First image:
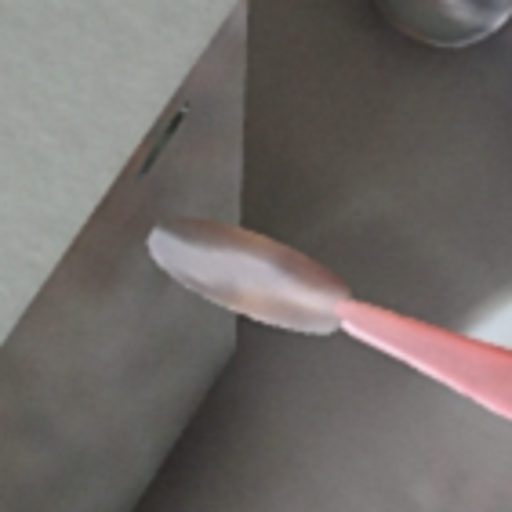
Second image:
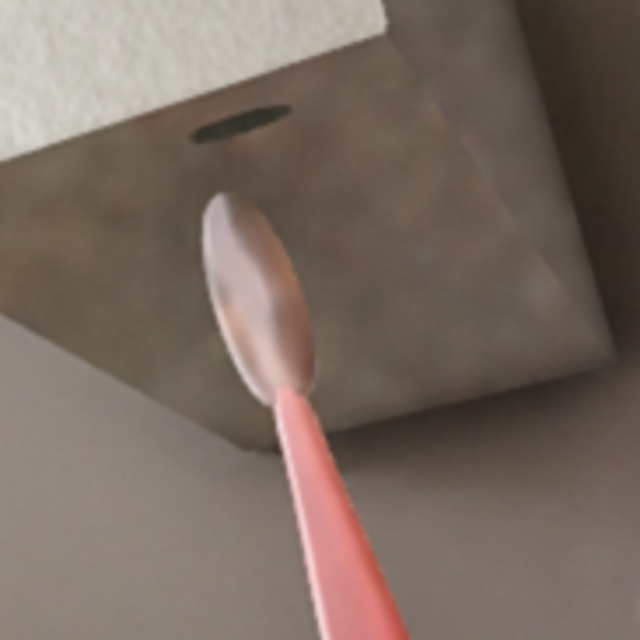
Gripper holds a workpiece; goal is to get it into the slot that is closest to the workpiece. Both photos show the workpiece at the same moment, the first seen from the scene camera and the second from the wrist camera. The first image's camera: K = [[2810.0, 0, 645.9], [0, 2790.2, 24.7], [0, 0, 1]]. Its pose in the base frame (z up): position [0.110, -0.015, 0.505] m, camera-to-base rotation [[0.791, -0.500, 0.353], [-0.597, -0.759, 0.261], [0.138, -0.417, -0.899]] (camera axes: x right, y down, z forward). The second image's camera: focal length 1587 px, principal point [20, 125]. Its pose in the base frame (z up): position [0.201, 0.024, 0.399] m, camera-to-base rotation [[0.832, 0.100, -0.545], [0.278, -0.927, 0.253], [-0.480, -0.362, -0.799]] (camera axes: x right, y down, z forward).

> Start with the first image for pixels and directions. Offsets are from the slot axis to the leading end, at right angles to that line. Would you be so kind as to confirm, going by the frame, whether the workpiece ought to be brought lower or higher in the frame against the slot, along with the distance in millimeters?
Higher, 6.5 mm
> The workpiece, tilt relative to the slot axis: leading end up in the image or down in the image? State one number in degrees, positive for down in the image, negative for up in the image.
6
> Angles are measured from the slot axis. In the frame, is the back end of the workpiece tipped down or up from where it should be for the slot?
up
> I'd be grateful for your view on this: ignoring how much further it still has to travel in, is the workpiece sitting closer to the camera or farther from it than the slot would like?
farther
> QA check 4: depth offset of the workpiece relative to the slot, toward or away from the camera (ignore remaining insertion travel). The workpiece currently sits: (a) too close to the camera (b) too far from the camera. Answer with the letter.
b
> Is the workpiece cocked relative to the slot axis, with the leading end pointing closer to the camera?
yes
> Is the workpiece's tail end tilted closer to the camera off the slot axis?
no
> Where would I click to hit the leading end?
[152, 233]
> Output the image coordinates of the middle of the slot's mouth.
[162, 142]
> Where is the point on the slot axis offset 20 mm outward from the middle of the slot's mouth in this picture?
[388, 267]
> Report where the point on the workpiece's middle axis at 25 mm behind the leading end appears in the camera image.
[447, 356]
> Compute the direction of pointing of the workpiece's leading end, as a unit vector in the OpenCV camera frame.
[-0.92, -0.38, 0.01]
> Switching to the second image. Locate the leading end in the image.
[223, 197]
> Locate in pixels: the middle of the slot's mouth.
[239, 124]
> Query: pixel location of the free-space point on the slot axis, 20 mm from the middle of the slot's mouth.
[291, 395]
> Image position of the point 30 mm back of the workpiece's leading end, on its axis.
[352, 593]
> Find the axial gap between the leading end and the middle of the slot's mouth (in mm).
1.8 mm
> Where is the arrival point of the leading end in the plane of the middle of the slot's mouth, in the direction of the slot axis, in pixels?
[219, 176]
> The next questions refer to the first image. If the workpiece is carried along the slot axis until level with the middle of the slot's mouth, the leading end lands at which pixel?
[132, 222]
